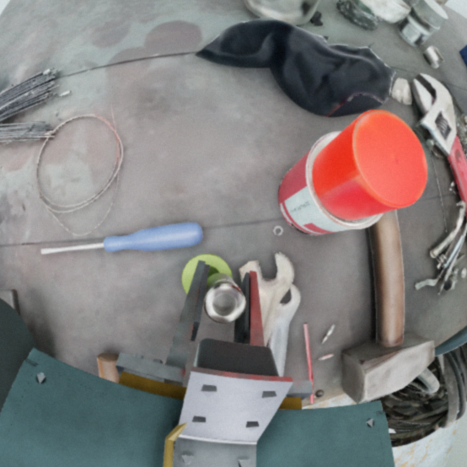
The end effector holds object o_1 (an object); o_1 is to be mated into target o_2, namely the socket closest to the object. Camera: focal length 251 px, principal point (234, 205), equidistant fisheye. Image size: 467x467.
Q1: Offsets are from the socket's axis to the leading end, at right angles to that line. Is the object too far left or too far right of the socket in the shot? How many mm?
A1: Right, 9.1 mm
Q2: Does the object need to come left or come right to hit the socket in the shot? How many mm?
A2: Left, 9.1 mm
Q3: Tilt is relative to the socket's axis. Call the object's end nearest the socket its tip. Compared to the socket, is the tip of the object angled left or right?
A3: Left.
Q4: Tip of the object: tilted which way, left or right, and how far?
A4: 1.8° to the left
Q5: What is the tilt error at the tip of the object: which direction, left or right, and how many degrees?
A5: Left, 1.8°
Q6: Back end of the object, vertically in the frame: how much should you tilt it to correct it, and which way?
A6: 2.6°, up
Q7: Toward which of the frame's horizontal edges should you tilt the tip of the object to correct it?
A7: Toward the bottom edge
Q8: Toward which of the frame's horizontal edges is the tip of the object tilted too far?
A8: Toward the top edge
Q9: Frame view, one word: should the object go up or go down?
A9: up
